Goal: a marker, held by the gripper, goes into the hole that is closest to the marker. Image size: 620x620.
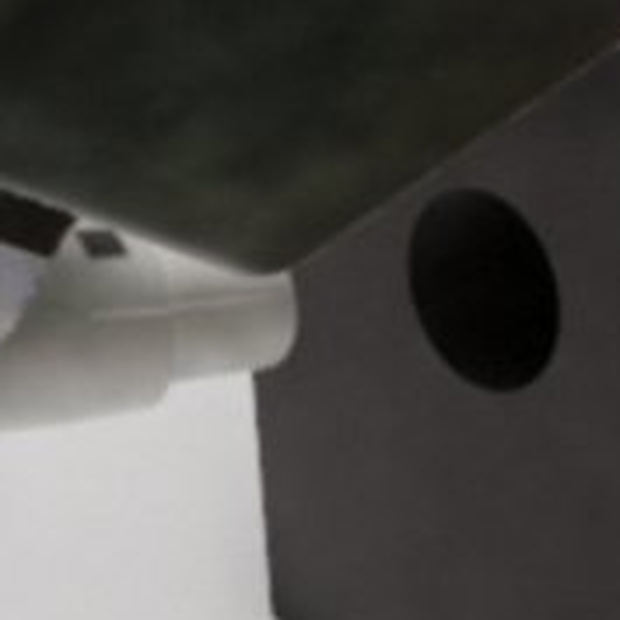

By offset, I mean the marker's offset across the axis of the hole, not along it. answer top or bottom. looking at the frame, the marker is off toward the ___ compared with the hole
top
